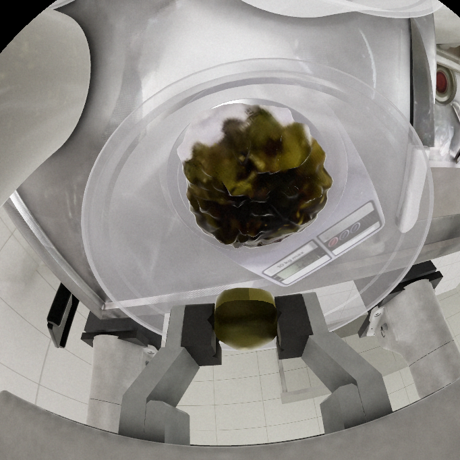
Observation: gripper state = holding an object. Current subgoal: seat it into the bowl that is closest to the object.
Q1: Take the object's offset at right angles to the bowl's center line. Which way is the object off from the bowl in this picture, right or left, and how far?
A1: Left, 13.4 mm
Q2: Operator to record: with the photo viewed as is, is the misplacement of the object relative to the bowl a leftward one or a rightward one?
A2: Leftward
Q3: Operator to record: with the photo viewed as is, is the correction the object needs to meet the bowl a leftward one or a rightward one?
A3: Rightward
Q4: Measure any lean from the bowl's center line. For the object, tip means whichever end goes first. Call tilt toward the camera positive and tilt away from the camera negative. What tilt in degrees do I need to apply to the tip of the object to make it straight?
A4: +8.0°
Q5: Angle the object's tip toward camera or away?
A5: toward
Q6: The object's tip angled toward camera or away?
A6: away
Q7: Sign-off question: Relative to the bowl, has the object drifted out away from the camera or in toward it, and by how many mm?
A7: In toward the camera, 3.1 mm
